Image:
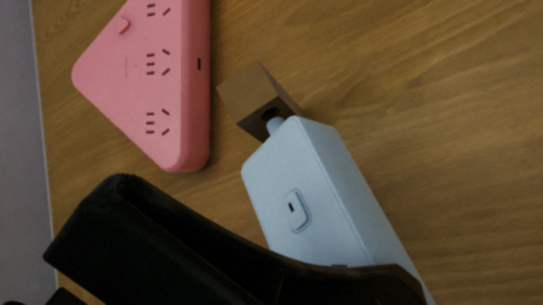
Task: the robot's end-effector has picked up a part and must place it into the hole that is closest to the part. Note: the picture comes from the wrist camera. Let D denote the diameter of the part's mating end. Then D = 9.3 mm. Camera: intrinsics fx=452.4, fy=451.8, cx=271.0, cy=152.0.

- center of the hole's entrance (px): (270, 114)
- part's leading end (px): (274, 122)
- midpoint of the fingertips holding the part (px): (342, 287)
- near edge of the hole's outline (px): (268, 109)
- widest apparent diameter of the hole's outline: 22 px
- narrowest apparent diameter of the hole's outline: 10 px
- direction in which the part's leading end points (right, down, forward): [-0.35, -0.77, 0.53]
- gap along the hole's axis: 3.0 mm
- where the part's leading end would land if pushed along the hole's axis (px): (272, 117)
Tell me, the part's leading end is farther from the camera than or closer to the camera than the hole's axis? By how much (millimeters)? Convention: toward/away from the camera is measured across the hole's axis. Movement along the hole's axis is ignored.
farther, 4.4 mm
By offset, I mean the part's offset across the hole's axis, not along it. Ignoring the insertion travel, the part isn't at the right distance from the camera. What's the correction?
Bring it closer to the camera.
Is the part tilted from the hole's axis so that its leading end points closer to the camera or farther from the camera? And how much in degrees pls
farther, 9 deg
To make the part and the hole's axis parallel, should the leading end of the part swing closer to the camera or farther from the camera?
closer
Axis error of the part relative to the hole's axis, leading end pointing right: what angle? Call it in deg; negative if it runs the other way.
3
